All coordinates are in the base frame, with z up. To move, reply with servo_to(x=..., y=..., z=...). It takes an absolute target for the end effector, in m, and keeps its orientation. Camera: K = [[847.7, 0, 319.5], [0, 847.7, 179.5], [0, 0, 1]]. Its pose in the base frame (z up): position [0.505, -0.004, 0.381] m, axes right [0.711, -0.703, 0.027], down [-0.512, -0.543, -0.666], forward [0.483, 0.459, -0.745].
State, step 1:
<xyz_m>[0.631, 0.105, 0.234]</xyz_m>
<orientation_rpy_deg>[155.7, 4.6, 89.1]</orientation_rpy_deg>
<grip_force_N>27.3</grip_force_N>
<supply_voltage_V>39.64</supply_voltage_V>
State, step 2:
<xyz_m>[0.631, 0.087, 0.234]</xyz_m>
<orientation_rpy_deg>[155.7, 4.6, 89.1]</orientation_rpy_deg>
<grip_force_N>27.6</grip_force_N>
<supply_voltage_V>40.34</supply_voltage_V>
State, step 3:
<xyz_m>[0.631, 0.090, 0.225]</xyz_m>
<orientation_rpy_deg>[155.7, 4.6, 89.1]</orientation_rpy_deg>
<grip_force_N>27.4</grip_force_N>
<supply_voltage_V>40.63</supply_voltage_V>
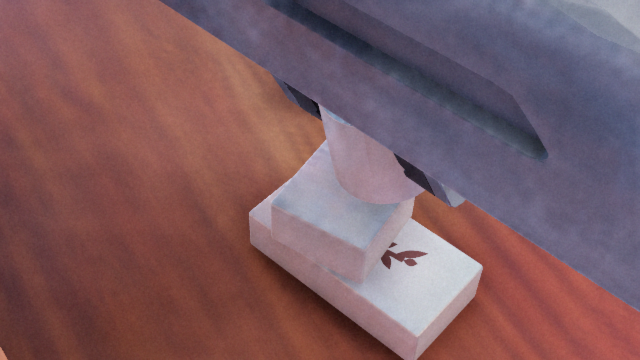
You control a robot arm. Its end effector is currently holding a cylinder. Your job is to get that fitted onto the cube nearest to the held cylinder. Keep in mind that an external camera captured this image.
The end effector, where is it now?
[0.631, 0.090, 0.225]

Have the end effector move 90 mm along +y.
servo_to(x=0.631, y=0.180, z=0.225)

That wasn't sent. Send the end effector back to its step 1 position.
servo_to(x=0.631, y=0.105, z=0.234)
